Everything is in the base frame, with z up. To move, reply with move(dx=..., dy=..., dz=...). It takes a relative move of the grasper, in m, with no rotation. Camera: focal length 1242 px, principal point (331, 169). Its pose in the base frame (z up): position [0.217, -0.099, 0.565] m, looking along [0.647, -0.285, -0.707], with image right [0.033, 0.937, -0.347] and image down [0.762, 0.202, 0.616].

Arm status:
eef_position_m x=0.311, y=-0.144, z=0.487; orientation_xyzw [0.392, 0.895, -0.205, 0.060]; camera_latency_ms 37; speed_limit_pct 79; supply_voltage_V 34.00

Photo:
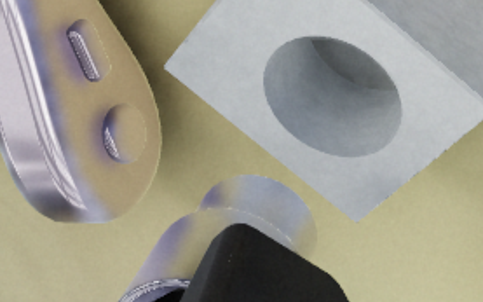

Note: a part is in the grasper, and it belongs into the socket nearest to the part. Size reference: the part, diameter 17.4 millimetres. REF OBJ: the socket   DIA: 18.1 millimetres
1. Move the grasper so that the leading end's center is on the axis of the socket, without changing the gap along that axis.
move(dx=-0.005, dy=0.002, dz=0.000)
